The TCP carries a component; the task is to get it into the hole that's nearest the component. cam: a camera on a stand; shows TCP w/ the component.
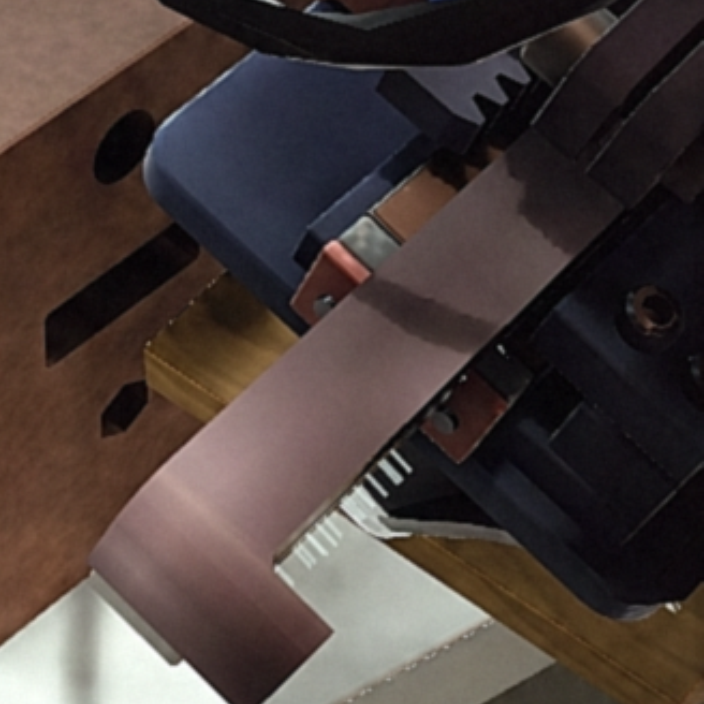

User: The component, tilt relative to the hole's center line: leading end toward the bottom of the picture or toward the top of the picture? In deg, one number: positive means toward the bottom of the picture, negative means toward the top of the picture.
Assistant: +3
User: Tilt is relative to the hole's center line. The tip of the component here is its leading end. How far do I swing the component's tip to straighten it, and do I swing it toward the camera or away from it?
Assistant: 2°, away from the camera
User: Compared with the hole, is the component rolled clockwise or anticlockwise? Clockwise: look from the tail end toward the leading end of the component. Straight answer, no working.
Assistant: Anticlockwise
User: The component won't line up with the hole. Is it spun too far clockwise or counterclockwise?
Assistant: It's spun 5° too far counterclockwise.
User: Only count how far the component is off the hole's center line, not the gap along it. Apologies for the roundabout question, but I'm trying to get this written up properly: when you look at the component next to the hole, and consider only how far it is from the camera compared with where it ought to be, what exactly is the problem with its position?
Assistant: It's too far from the camera
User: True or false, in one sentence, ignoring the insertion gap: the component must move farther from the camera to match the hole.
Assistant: False, it must not move farther from the camera.
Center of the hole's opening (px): (124, 286)
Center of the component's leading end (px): (207, 303)
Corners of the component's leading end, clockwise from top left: (140, 347), (271, 223), (271, 261), (143, 384)
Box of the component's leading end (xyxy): [140, 223, 271, 384]
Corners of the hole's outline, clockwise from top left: (43, 317), (201, 202), (199, 257), (46, 370)
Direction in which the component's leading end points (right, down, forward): [-0.73, -0.52, 0.44]
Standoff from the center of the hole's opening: 8.3 mm
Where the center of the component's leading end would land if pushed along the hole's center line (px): (162, 270)
